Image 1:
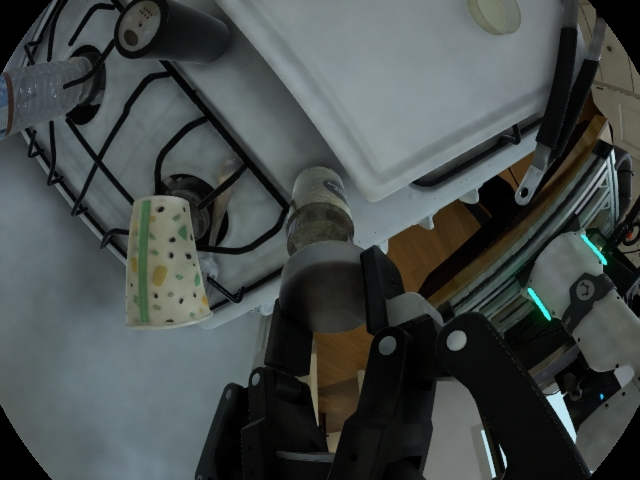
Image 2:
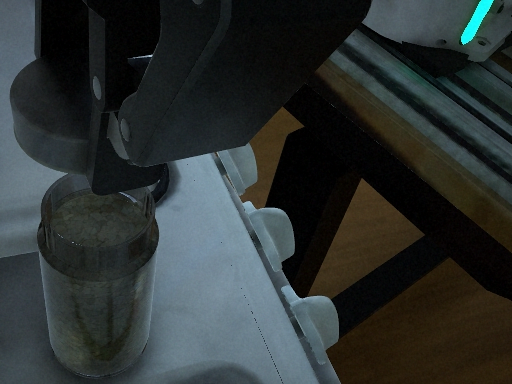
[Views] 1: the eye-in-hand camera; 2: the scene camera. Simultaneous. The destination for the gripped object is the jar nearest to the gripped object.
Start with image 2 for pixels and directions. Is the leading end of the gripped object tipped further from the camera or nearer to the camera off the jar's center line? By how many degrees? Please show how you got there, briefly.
Leading end at (91, 124)
10 mm back along its center line: (89, 99)
If it were straight, that would be at (90, 99)
The difference has a component of 0.2 px further from the camera
At about 2.13 px/mm, that's 0.2 / 2.13 = 0.1 mm
Its tail end leans asin(0.1 / 10) = 1° that way, so its leading end points nearer to the camera
Answer: nearer, 1°

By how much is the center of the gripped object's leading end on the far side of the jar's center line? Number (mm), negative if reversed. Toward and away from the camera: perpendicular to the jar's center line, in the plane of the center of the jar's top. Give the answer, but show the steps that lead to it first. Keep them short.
Image 2: leading end at (91, 124), jar at (99, 206)
Image 1: leading end at (330, 281), jar at (320, 247)
Let g be the gap along the axis, d the offset away from image 2's camera, and s the offset to the right in image 2
s ≈ -2.1 mm
In image 2 it looks 25.7 mm out along the axis: 0.66 g + 0.76 d + 0.01 s = 25.7
In image 1 it looks 15.9 mm out along the axis: 0.59 g - 0.31 d + 0.75 s = 15.9
Solving: g = 32.5 mm, d = 5.6 mm
Answer: 5.6

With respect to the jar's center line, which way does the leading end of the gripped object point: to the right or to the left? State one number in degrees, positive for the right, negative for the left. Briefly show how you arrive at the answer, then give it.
Leading end at (91, 124)
10 mm back along its center line: (89, 99)
If it were straight, that would be at (90, 99)
The difference has a component of 1.4 px to the left
At about 3.44 px/mm, that's 1.4 / 3.44 = 0.4 mm
Its tail end leans asin(0.4 / 10) = 2° that way, so its leading end points to the right
Answer: 2
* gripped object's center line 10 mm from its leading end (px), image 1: (331, 297)
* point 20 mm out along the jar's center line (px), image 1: (320, 270)
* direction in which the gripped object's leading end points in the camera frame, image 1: [-0.01, -0.53, 0.85]
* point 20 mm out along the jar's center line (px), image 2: (98, 165)
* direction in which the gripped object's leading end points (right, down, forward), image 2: [-0.14, 0.68, 0.72]
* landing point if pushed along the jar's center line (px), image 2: (92, 194)
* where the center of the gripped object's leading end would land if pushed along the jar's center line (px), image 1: (327, 241)
